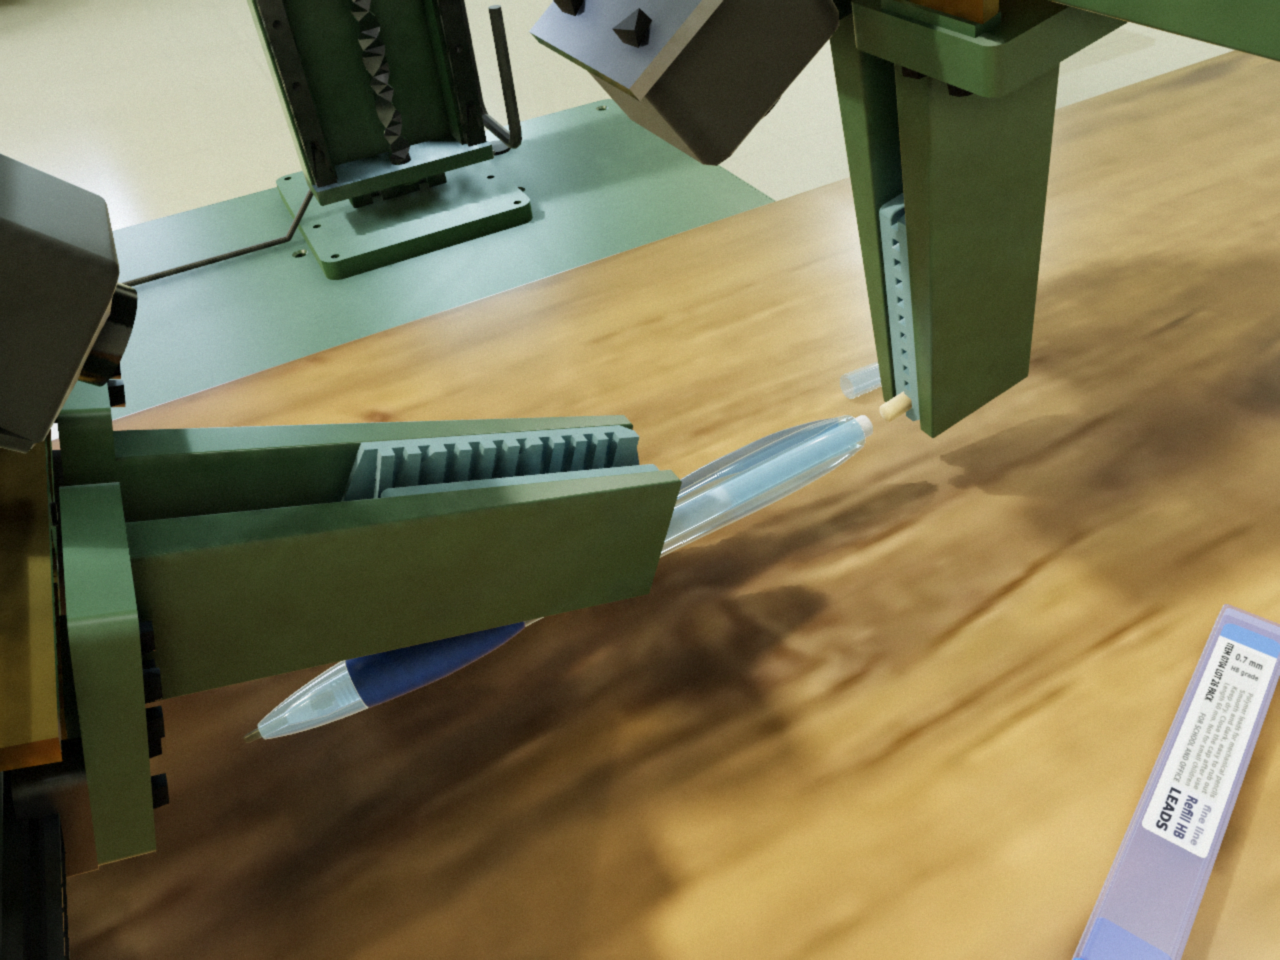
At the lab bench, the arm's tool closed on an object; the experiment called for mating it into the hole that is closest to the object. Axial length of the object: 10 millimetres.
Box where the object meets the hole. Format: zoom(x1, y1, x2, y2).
zoom(830, 370, 930, 470)
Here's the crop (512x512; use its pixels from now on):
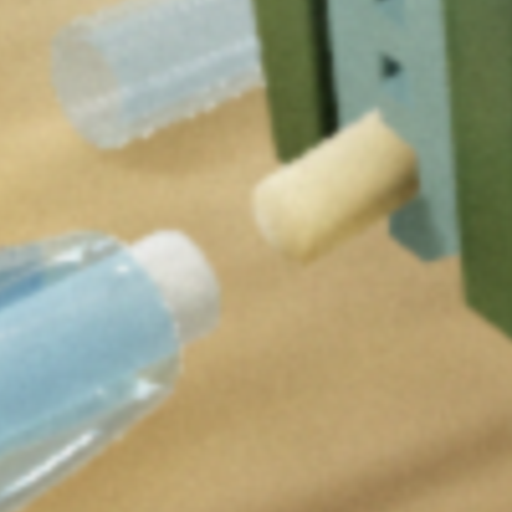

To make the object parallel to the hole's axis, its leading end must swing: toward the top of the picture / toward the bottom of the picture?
up

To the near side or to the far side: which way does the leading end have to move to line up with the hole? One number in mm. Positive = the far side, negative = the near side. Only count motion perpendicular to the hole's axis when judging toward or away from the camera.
2.7

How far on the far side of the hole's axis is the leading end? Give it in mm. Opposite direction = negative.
-2.7

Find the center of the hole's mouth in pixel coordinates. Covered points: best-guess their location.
x=188, y=280

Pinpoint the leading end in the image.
x=279, y=227

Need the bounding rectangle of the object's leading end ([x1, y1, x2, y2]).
[248, 185, 311, 268]

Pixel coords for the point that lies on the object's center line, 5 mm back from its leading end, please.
x=385, y=160

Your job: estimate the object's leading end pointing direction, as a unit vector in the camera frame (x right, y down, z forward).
[-0.84, 0.51, -0.18]

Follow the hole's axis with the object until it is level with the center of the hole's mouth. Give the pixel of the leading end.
x=215, y=259
